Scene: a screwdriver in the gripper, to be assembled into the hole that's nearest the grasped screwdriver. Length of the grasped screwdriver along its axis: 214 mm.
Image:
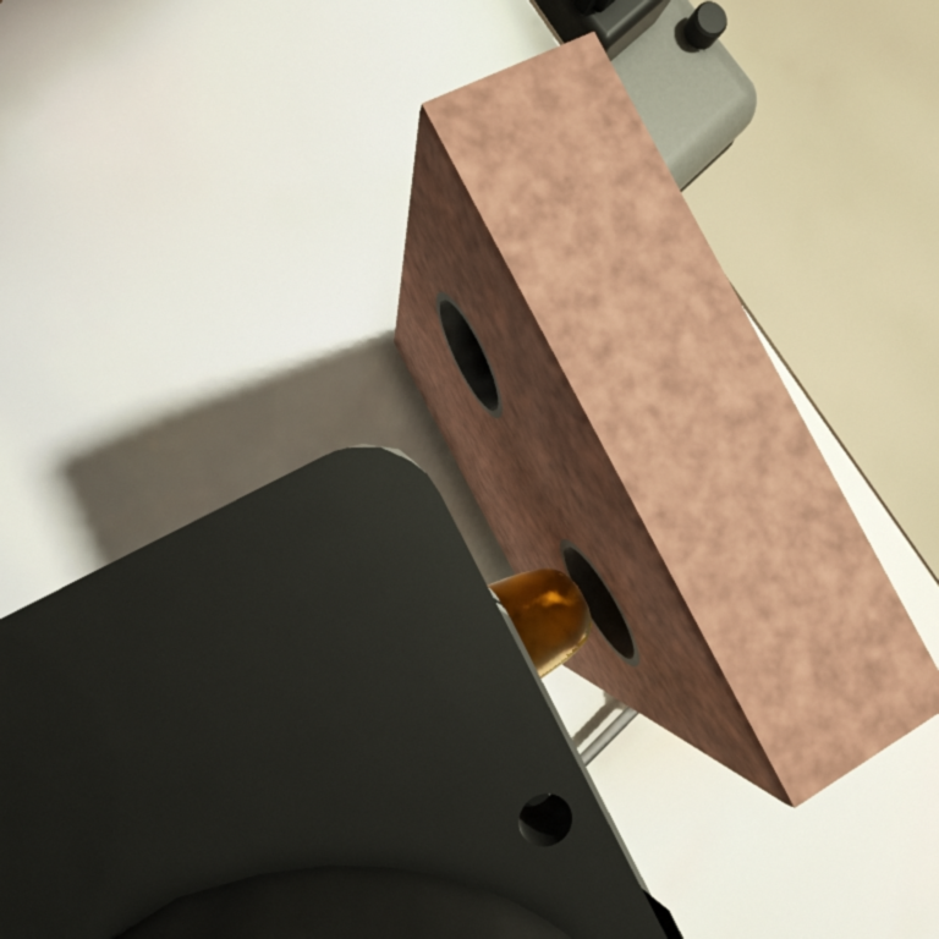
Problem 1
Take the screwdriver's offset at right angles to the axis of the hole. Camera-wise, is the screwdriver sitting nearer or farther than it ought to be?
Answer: farther

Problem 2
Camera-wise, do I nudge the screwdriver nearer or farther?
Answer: nearer

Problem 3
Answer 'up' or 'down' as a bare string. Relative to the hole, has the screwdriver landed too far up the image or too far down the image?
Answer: up

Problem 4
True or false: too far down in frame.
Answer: False

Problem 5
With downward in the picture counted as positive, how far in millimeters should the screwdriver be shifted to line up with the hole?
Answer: +3 mm
